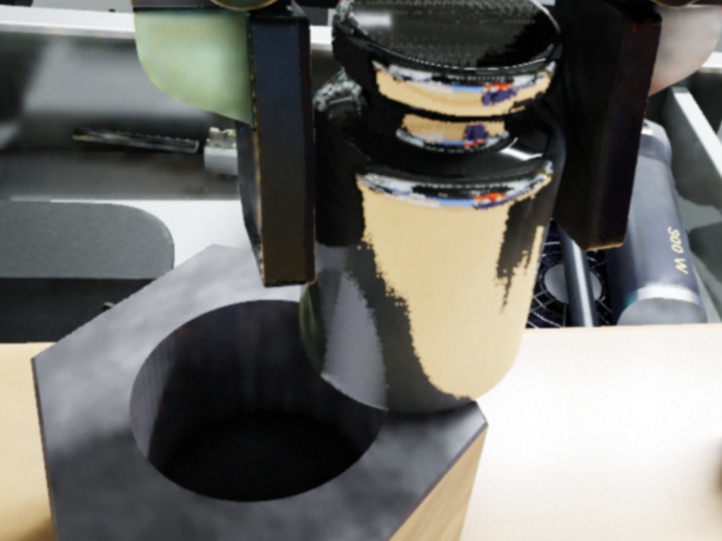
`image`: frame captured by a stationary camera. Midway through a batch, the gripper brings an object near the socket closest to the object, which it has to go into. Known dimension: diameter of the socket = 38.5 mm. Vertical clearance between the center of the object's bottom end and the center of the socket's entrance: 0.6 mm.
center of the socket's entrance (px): (264, 389)
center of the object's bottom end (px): (412, 327)
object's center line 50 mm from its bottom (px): (445, 78)
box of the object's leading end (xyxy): [299, 254, 519, 417]
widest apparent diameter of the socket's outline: 262 px
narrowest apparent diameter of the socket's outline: 200 px
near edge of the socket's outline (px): (246, 502)
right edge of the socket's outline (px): (389, 394)
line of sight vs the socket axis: 38 degrees
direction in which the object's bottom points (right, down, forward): [-0.17, 0.80, 0.57]
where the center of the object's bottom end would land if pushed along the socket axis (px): (411, 330)

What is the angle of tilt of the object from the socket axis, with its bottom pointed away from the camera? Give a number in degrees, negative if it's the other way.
-1

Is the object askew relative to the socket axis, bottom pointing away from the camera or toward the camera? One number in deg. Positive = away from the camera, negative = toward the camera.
-1

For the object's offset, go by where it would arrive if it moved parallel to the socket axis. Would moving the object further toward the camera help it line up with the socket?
Yes

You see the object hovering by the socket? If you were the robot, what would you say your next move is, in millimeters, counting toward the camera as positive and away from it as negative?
+13.8 mm

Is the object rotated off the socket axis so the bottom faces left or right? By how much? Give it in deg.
right, 1 degree
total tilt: 2 degrees
